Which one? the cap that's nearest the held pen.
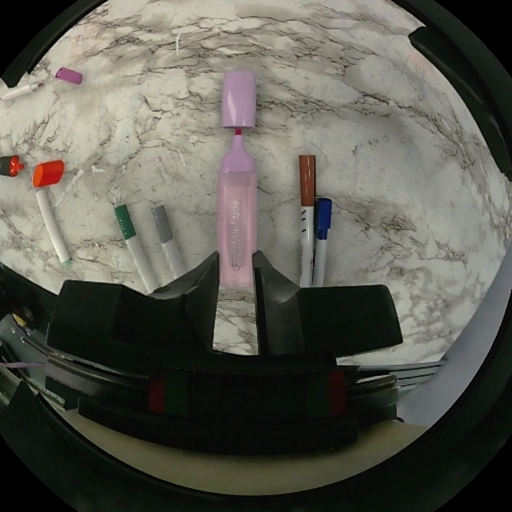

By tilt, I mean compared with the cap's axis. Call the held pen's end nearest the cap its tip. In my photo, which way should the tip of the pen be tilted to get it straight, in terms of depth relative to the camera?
Toward the camera

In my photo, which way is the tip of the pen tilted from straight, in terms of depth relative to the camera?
Away from the camera

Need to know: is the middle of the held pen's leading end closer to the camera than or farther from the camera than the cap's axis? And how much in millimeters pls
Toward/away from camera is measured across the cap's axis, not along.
Can't tell exactly from this view: probably between 25.0 mm closer and 1.0 mm farther. A closer look or another angle would help.

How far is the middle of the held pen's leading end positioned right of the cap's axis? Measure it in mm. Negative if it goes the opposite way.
+0.1

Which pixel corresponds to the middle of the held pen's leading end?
(238, 128)

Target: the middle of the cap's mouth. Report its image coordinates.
(238, 127)

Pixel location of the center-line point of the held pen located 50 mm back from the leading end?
(237, 201)

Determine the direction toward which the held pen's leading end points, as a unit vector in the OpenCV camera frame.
[0.02, -0.97, -0.26]

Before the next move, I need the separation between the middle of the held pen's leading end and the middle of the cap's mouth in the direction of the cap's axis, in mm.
2.5 mm

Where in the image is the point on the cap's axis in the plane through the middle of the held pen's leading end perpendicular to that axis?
(238, 130)

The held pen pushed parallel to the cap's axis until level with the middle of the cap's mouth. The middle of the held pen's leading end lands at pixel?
(238, 125)
